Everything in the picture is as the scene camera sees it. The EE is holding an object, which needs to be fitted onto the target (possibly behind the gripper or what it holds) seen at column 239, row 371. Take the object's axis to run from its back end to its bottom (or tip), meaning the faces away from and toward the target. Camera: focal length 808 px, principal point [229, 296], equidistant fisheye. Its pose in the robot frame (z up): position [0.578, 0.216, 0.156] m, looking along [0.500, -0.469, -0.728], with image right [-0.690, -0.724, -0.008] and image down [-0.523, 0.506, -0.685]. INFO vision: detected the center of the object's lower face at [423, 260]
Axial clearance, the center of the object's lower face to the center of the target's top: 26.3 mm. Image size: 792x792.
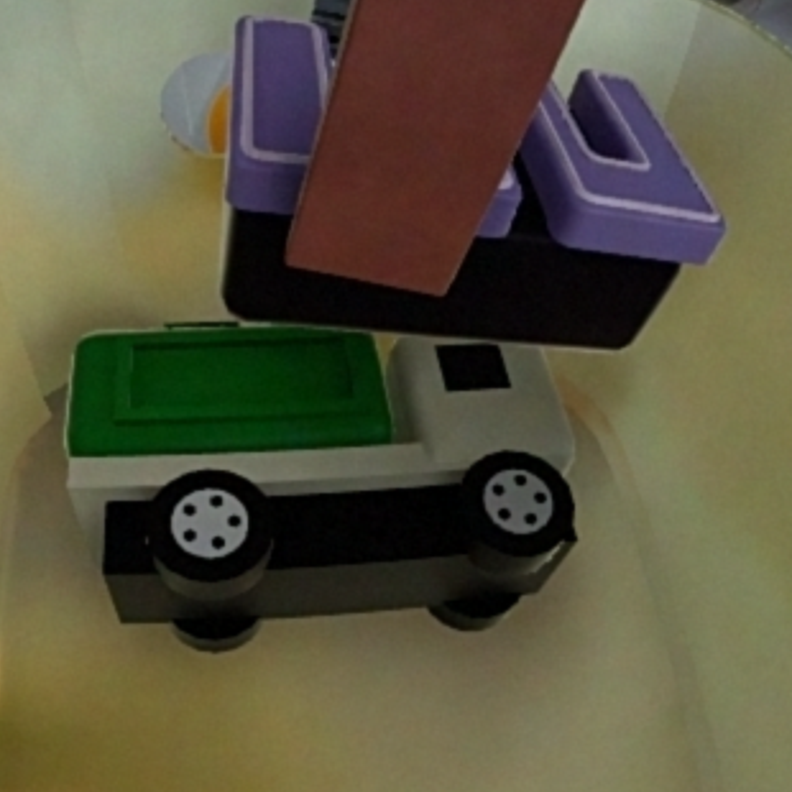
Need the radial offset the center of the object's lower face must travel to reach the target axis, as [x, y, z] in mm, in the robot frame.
[19.2, 21.9, 0.0]

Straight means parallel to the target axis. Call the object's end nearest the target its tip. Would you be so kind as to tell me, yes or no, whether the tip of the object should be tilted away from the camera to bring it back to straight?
Yes

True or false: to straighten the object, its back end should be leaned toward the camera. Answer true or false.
true

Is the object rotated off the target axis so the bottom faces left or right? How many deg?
6 deg left

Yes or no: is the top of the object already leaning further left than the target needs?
no

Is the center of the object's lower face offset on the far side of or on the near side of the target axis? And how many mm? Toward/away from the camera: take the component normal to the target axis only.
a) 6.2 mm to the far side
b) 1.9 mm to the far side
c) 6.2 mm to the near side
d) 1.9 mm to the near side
a

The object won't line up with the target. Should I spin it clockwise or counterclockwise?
Spin it 4° counterclockwise.

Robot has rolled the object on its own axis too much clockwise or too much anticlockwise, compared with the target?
clockwise

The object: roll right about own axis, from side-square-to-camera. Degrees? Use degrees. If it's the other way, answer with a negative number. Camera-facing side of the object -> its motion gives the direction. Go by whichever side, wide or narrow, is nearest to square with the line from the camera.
22

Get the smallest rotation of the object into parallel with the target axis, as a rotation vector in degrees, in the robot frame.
[-6, 3, 0]

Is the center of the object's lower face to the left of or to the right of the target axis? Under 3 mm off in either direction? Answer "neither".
Right

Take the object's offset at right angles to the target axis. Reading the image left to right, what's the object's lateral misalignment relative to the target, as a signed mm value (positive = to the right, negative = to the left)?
+28.5 mm

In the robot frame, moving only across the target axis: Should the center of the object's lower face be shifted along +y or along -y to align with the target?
+y

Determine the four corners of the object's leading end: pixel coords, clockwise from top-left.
[229, 170], [567, 212], [626, 360], [221, 326]

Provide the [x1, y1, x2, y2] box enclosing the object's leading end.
[221, 170, 626, 360]

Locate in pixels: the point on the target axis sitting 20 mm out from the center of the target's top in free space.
[239, 294]

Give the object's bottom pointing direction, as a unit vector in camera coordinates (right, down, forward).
[-0.10, 0.70, 0.71]
